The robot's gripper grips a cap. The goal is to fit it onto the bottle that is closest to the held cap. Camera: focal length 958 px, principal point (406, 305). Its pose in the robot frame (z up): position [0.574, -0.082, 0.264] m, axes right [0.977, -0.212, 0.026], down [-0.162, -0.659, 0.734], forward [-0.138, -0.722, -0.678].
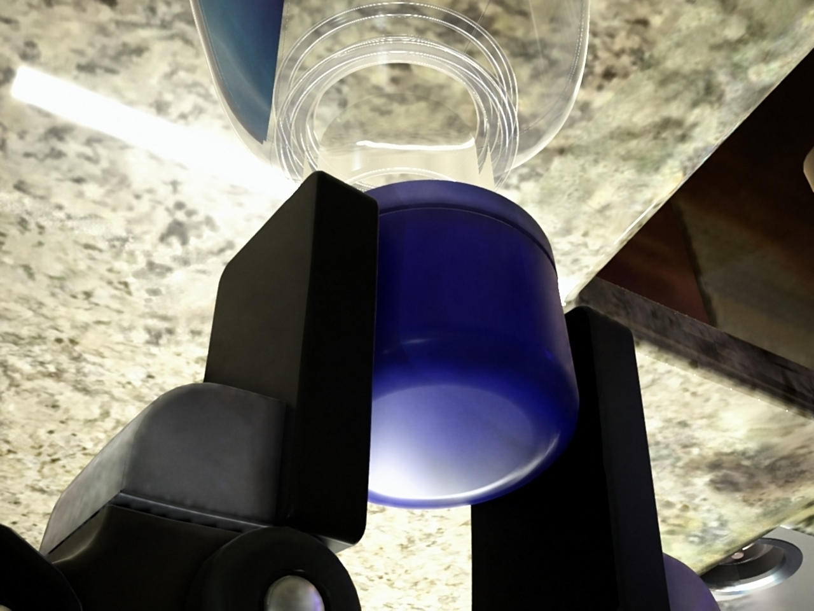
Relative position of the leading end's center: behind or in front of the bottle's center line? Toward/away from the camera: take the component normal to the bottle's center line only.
In front
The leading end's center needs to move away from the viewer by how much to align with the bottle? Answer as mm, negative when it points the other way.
2
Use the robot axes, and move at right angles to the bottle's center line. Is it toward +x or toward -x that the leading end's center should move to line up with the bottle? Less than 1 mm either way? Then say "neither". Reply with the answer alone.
-x
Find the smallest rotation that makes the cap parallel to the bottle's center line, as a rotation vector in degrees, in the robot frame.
[0, -1, 0]
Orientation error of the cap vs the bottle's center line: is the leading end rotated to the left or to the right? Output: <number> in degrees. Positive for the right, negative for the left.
-0.9
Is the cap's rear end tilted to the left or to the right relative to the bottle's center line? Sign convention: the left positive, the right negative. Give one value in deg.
-0.9
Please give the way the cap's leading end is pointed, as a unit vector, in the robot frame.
[-0.02, 0.01, -1.00]
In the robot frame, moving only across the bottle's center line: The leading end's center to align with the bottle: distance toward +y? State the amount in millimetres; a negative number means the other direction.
-2
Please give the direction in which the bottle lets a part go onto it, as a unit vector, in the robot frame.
[0.00, 0.00, -1.00]
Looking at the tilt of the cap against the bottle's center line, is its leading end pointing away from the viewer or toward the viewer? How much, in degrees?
Toward, 0.2 deg
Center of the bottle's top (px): (399, 240)
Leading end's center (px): (423, 279)
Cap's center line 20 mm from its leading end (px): (433, 418)
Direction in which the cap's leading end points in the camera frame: [-0.04, -0.74, 0.68]
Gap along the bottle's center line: 9 mm
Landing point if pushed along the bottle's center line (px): (420, 227)
